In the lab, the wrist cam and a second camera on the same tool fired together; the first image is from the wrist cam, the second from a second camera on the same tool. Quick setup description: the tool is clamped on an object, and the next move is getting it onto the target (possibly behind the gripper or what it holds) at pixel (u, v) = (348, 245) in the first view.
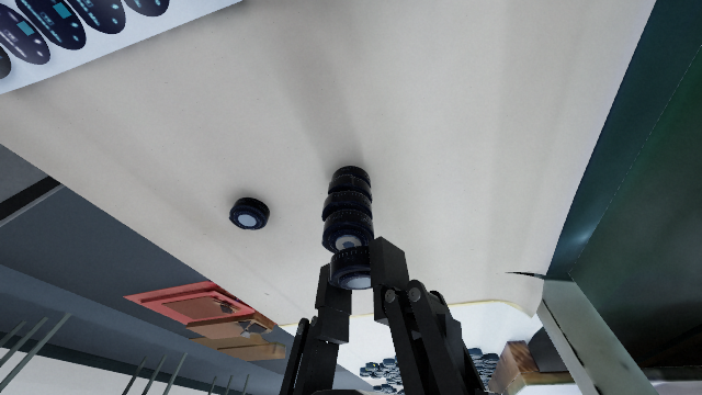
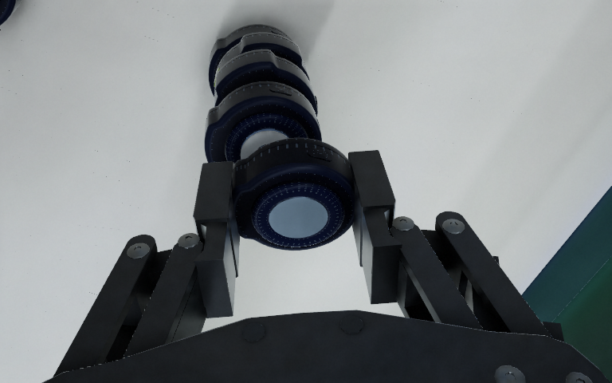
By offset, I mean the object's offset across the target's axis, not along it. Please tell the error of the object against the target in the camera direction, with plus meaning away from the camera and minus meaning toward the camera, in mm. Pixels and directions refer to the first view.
-2.0 mm
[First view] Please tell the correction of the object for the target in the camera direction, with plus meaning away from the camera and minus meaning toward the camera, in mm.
+2.0 mm
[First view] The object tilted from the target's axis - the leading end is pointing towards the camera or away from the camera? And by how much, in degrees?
8° towards
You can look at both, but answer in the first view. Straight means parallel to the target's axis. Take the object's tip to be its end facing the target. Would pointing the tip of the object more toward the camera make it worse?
Yes
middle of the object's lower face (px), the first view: (358, 259)
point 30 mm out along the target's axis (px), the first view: (346, 301)
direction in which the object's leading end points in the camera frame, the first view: [-0.05, -0.76, 0.64]
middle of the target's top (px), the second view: (267, 155)
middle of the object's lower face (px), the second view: (291, 182)
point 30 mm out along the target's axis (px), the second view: (276, 228)
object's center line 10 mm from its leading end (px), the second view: (294, 212)
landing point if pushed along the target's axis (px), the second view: (288, 161)
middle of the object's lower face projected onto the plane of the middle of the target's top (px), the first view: (358, 243)
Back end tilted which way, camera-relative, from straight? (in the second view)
Away from the camera.
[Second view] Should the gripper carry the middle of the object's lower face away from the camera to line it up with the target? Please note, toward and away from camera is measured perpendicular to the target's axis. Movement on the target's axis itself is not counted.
no
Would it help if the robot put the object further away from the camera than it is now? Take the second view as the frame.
No
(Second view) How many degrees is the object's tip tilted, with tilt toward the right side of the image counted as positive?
3°
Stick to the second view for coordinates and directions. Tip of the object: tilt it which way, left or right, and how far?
3° to the left
